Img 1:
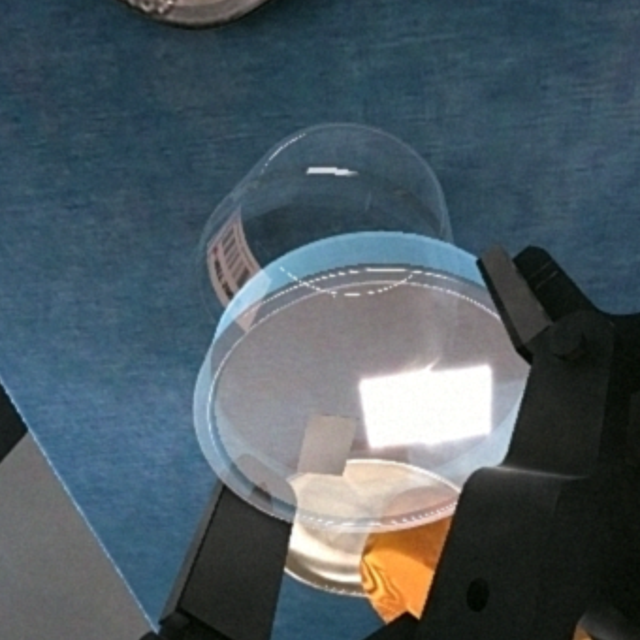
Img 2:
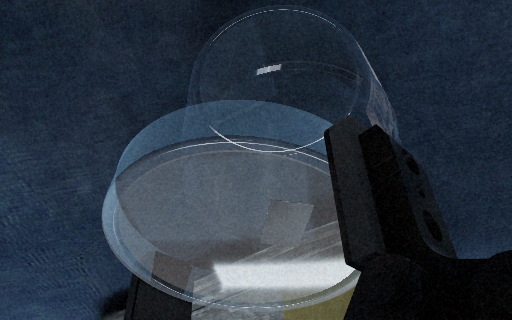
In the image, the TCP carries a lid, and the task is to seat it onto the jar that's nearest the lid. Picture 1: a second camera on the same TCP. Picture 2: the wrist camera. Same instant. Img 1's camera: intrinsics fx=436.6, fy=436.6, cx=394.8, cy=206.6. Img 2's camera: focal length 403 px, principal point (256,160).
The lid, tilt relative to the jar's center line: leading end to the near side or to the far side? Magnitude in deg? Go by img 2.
Near side, 2°
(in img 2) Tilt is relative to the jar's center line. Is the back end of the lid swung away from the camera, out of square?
Yes
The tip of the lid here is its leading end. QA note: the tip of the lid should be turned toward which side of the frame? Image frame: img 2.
Left
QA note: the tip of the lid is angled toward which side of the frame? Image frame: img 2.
Right
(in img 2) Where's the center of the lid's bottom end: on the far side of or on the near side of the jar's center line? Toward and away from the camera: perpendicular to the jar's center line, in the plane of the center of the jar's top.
Near side
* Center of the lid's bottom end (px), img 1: (375,373)
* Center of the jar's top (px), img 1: (320,318)
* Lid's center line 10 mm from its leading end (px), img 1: (377,404)
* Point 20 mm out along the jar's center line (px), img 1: (306,371)
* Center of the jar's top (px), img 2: (294,183)
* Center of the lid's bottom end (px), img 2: (247,207)
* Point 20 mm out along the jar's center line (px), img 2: (301,227)
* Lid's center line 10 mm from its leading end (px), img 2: (244,233)
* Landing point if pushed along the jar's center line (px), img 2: (245,176)
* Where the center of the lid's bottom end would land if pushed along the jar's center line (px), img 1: (379,335)
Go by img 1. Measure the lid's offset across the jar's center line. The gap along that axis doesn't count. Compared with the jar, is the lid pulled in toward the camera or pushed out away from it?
Pushed out
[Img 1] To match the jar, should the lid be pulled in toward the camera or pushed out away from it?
Pulled in
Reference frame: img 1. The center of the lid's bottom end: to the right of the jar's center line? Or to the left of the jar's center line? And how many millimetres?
Right, 17.6 mm
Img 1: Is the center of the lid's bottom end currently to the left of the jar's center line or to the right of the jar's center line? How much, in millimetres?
Right, 17.6 mm
